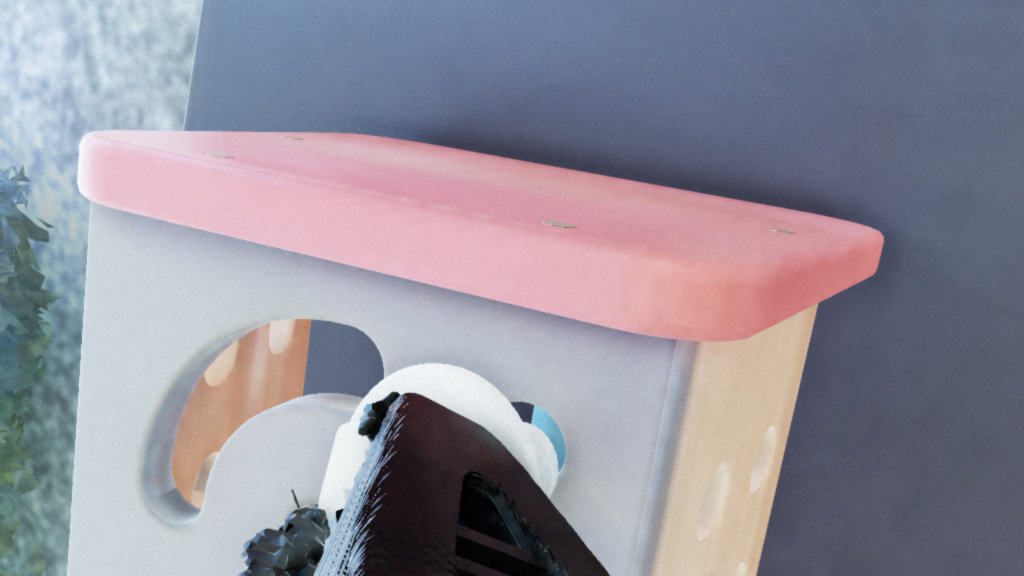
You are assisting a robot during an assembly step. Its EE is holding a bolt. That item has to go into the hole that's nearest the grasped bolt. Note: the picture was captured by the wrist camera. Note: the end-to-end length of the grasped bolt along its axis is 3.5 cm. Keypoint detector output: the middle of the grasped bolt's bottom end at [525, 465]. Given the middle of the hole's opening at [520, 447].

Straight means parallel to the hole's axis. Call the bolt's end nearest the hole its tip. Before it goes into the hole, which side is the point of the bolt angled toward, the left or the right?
It's angled toward the right.
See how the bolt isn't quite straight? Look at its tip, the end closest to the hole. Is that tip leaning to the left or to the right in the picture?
Right
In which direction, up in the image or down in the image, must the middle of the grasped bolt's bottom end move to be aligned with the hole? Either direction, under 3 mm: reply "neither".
neither
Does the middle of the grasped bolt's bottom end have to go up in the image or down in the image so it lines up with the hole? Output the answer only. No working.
up
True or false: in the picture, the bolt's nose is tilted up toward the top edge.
False
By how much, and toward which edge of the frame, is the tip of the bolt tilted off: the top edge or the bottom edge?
10° toward the bottom edge
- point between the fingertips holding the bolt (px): [386, 472]
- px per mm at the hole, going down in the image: 5.8
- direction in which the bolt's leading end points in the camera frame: [0.54, 0.06, 0.84]
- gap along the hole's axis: 5.8 mm
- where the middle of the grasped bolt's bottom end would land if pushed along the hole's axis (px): [538, 454]
